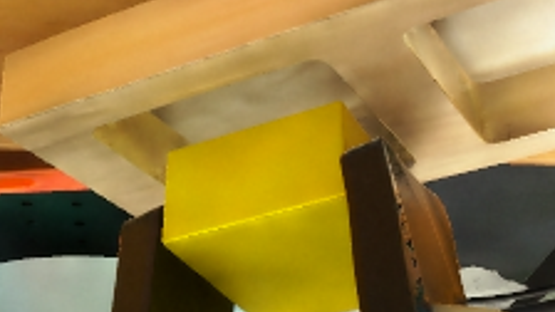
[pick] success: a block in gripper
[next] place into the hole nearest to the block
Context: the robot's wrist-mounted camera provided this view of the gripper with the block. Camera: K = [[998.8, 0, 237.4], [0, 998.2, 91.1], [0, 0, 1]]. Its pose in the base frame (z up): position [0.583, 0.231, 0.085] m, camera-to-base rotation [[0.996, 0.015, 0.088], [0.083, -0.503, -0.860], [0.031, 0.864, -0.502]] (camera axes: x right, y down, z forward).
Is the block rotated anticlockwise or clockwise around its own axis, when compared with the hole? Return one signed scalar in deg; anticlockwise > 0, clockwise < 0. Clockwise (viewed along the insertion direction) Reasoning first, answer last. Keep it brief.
Across its leading end, its midline runs from (219, 201) to (385, 155)
Matched to the hole, that would run from (220, 201) to (384, 154)
So it's rolled about 1° clockwise
So: -1

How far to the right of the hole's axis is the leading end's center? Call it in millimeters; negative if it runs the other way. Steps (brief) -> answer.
Leading end at (299, 179), hole at (259, 147)
Gap along the axis ≈ 6.1 mm
Pushed straight in, it lands at (296, 143)
Its miss has a component of 37.7 px to the right
Scale that way ≈ 6.38 px/mm
Offset = 37.7 / 6.38 = 5.9 mm
So: 5.9

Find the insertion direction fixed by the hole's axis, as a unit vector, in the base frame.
[0.00, 0.00, -1.00]

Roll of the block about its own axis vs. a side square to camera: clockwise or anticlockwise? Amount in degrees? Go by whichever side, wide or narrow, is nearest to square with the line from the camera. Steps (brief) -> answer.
Across its leading end, its midline runs from (219, 201) to (385, 155)
Square to the camera, that would run from (208, 182) to (391, 175)
So it's rolled about 24° anticlockwise
So: Anticlockwise, 24 deg

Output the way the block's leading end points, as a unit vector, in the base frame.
[0.05, -0.13, -0.99]

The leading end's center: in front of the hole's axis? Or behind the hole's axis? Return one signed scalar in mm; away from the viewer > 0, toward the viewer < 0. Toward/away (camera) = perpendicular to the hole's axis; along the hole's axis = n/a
-0.4

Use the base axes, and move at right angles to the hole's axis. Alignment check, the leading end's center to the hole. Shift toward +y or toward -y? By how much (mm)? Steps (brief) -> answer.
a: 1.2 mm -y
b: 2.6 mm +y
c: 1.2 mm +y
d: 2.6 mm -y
Move to the right ≈ -5.9 mm, along [0.99, 0.14, 0.00]
Move away from the viewer ≈ 0.4 mm, along [0.14, -0.99, 0.00]
y: -5.9 × 0.14 + 0.4 × -0.99 = -1.2 mm
So: a

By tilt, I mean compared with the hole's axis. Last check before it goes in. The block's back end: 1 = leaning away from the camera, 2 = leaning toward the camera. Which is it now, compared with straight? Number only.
2
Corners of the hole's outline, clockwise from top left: (83, 129), (321, 56), (420, 162), (212, 214)
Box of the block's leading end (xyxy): [166, 96, 422, 245]
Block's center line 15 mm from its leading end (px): (302, 266)
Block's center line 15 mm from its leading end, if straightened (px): (305, 272)
